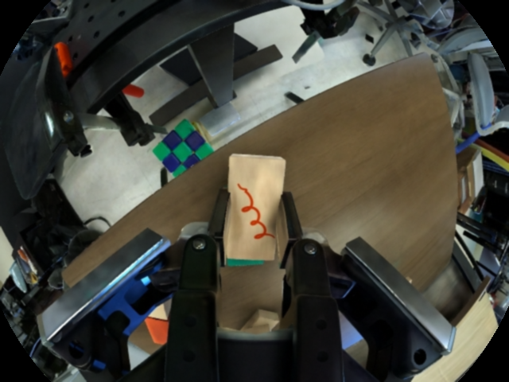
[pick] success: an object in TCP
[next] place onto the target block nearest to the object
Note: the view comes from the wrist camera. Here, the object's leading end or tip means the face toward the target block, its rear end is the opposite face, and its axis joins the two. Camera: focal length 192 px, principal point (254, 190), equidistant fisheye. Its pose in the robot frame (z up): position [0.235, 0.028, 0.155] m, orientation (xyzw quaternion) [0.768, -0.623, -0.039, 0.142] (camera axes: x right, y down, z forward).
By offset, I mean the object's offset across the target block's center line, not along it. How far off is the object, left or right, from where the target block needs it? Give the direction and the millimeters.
9.5 mm right
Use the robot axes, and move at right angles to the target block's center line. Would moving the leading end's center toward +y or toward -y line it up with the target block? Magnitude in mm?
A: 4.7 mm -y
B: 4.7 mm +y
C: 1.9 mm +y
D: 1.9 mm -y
D
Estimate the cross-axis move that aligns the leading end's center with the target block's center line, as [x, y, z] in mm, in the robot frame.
[-28.6, -1.9, 0.0]
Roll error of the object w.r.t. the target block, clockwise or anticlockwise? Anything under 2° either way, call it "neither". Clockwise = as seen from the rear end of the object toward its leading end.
clockwise
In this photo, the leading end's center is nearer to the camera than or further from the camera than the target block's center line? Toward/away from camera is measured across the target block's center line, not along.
nearer
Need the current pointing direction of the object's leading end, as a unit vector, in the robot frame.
[0.03, -0.09, -1.00]
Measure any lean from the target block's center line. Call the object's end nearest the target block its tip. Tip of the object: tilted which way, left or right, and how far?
5° to the right
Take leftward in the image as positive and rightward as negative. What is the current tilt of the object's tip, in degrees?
-5°
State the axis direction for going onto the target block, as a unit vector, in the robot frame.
[0.00, 0.00, -1.00]
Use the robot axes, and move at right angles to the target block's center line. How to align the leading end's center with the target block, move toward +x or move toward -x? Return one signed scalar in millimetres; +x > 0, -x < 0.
-28.6
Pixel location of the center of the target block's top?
(244, 233)
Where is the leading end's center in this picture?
(253, 204)
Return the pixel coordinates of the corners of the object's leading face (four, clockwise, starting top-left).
(231, 153), (281, 156), (271, 247), (228, 245)
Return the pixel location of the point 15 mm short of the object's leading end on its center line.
(253, 214)
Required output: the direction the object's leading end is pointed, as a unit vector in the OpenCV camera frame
[-0.02, -0.27, 0.96]
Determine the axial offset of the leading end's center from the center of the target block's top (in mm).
16.5 mm
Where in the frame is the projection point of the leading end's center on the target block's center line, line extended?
(246, 245)
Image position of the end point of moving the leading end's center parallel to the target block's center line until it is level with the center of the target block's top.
(250, 196)
